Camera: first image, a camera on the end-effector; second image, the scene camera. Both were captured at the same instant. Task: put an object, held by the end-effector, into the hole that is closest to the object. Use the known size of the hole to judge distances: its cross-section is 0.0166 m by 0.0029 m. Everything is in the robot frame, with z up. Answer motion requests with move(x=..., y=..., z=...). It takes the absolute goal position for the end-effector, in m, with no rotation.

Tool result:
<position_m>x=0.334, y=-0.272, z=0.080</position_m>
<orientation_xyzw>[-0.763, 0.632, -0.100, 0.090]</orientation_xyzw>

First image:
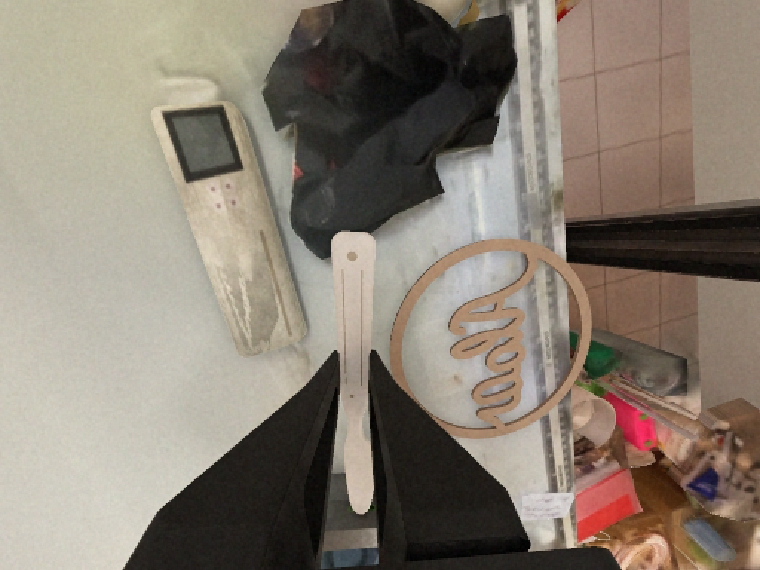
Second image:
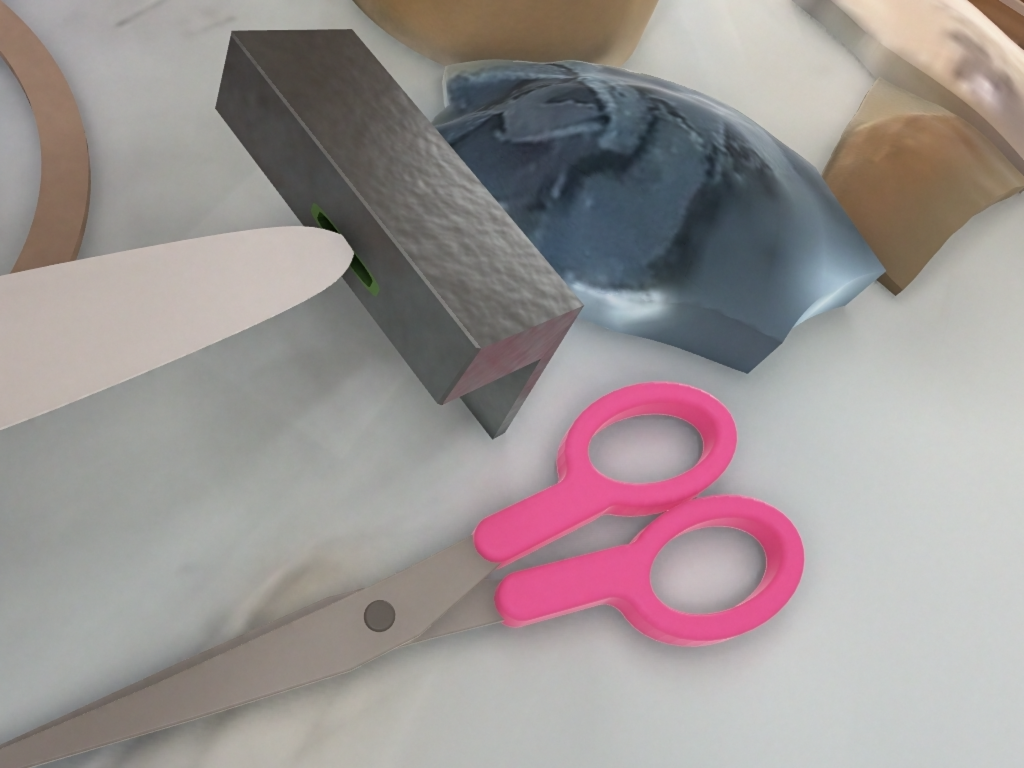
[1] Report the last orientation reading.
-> [-0.763, 0.632, -0.100, 0.090]

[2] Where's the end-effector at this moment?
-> x=0.334, y=-0.272, z=0.080
